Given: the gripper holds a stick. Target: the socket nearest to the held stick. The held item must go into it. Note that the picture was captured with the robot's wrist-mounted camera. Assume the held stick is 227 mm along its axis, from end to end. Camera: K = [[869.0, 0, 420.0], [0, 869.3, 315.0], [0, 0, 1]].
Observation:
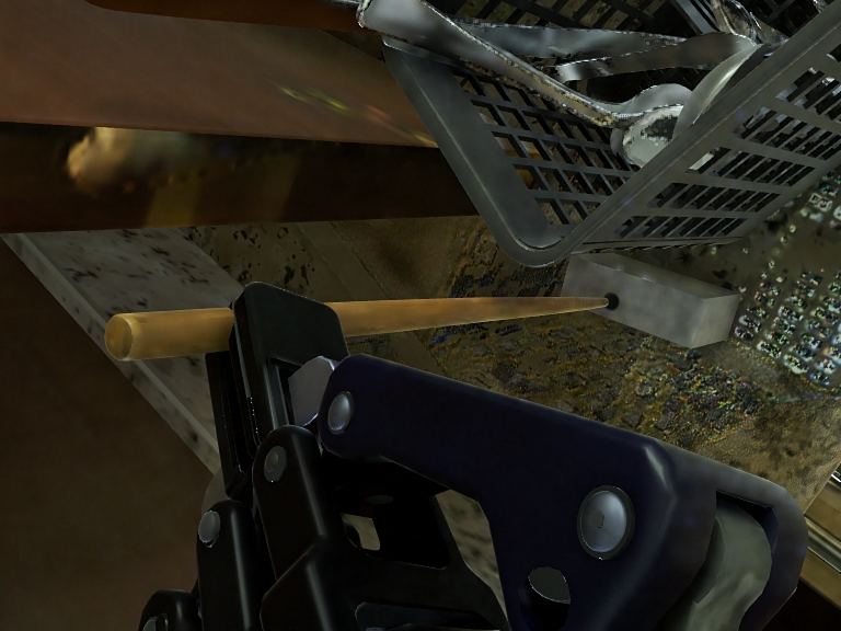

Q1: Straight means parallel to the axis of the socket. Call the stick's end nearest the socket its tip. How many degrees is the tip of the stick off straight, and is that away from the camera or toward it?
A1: 6°, away from the camera

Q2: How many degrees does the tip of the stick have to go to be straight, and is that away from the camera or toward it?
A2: 6°, toward the camera

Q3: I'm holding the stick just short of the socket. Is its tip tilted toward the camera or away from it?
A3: Away from the camera.

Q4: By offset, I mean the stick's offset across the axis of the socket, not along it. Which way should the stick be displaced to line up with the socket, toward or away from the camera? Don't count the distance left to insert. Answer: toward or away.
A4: toward
